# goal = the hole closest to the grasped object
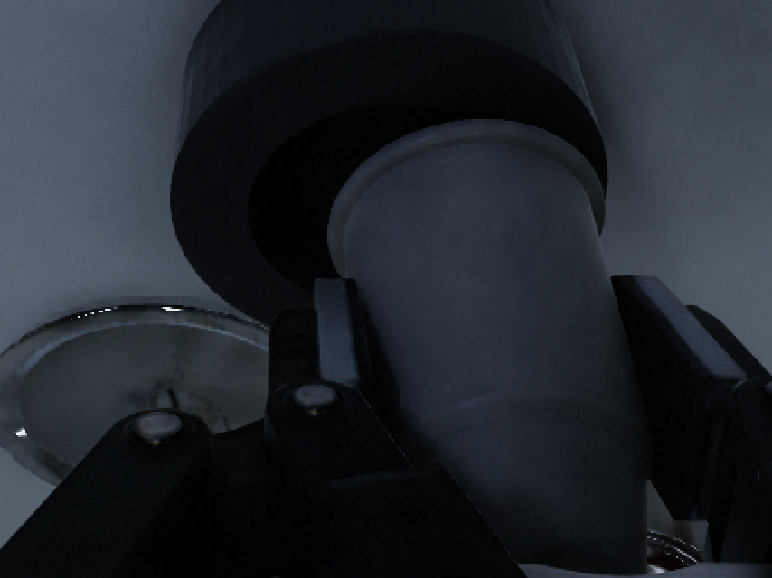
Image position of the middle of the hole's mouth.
(386, 214)
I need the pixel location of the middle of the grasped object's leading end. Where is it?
(462, 220)
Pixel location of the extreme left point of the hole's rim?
(251, 232)
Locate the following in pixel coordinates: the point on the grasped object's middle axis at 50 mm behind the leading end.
(508, 470)
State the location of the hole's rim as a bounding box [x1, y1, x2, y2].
[248, 104, 526, 303]
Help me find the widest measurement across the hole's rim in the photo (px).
278 px
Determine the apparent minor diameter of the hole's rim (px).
199 px
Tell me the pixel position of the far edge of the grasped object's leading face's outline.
(470, 307)
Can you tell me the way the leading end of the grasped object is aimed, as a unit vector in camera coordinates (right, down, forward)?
[0.00, -0.73, 0.68]
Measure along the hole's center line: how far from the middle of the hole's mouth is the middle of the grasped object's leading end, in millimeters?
7 mm
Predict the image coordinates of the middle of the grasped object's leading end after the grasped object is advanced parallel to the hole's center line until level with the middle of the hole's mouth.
(458, 192)
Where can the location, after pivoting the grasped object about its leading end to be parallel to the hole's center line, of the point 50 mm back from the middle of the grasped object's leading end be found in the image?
(504, 471)
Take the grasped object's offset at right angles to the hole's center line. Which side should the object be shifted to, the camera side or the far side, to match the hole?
The far side, 3 mm.
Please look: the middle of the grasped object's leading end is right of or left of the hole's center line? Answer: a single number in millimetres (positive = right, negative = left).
13
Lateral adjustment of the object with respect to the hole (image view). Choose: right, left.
Left
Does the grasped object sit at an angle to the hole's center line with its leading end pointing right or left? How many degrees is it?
Left, 1°
